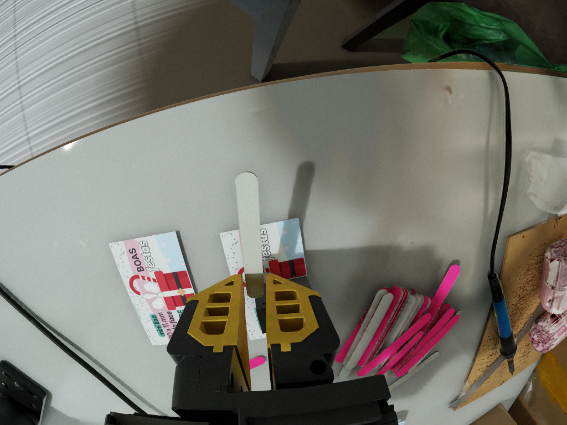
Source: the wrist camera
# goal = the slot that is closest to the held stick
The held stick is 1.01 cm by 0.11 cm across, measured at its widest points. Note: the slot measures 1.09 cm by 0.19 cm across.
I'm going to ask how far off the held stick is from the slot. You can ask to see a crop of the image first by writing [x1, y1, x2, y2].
[210, 230, 310, 330]
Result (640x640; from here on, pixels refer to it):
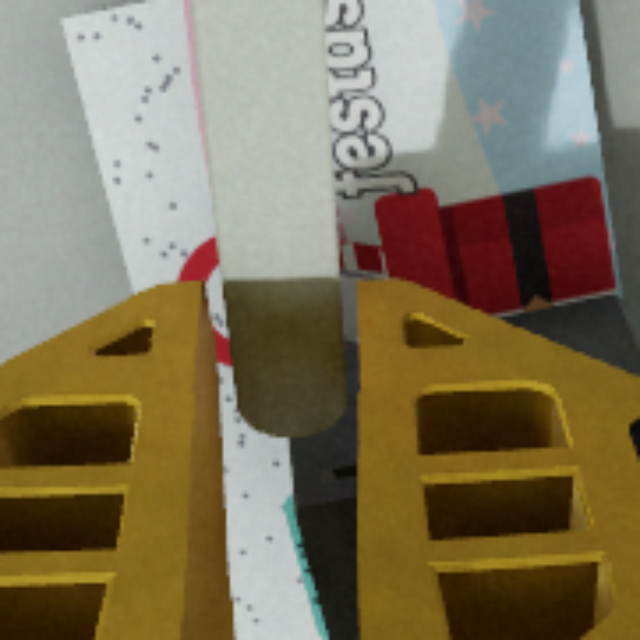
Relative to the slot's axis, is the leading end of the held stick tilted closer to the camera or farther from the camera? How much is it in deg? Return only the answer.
farther, 16 deg
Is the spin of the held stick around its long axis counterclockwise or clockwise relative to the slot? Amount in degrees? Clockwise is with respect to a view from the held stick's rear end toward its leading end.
clockwise, 2 deg
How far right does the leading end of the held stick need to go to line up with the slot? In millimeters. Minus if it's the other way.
7.9
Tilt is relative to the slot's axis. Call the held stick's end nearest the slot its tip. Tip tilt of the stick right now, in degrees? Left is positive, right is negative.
+6°
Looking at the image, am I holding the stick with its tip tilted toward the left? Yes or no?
Yes
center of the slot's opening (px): (389, 463)
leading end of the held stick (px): (295, 433)
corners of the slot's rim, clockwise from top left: (332, 468), (444, 446), (446, 457), (333, 480)
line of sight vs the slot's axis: 55 deg
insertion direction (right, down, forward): [0.16, 0.94, 0.31]
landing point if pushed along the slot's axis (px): (307, 479)
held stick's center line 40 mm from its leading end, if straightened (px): (201, 43)
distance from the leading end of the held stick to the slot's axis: 7.9 mm
